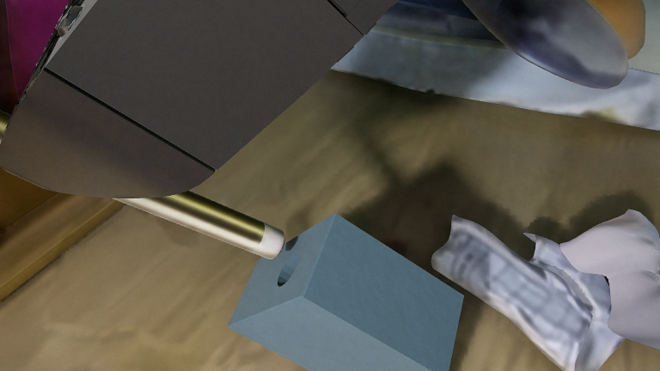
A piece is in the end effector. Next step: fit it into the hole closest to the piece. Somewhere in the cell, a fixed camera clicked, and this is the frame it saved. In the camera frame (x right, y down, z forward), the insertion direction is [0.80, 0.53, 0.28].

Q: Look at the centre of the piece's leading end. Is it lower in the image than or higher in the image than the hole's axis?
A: higher
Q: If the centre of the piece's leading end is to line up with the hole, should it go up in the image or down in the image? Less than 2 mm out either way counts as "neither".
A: down
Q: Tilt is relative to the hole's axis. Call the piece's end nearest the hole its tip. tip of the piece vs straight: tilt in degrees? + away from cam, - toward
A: +12°
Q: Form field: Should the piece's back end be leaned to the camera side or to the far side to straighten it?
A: The back end should be leaned 12° to the far side.
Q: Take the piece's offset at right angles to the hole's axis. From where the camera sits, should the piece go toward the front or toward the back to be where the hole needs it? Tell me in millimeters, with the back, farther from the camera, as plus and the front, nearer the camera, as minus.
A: -4.0 mm
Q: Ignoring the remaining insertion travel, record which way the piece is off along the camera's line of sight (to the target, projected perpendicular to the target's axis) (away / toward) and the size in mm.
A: Away, 4.0 mm
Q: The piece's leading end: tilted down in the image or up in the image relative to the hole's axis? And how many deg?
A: up, 8°
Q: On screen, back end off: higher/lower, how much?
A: Lower, 8°
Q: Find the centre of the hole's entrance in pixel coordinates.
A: [288, 268]
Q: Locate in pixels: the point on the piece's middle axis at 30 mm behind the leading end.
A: [176, 204]
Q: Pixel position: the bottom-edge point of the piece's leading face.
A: [271, 260]
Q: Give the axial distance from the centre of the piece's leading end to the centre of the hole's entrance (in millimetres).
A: 4.9 mm
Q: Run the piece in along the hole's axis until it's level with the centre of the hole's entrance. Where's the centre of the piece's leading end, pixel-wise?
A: [292, 254]
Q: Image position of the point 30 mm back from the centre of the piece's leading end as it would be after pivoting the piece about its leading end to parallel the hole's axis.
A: [180, 187]
